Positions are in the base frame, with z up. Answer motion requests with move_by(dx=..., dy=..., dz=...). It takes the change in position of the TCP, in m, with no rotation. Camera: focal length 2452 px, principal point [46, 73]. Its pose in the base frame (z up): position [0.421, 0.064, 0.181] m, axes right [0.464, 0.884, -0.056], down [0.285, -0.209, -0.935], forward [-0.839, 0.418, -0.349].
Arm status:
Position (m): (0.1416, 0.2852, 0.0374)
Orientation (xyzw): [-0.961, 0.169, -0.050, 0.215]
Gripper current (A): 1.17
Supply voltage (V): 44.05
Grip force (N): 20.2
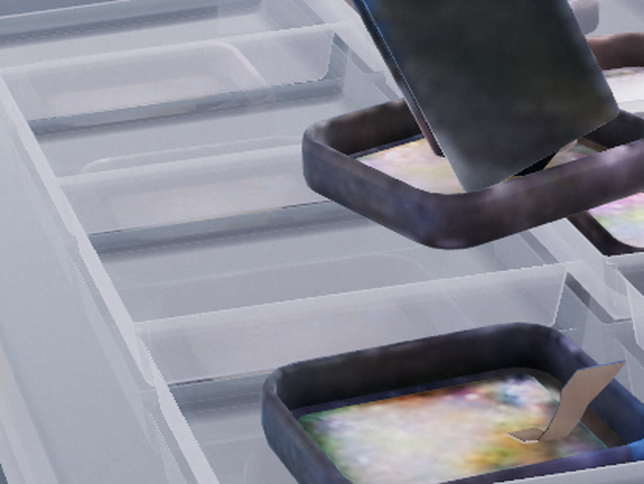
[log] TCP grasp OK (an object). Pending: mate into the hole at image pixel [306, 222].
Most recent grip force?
20.2 N

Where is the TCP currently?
(0.1416, 0.2852, 0.0374)

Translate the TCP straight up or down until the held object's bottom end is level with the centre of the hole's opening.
move_by(dx=0.0000, dy=0.0000, dz=-0.0024)
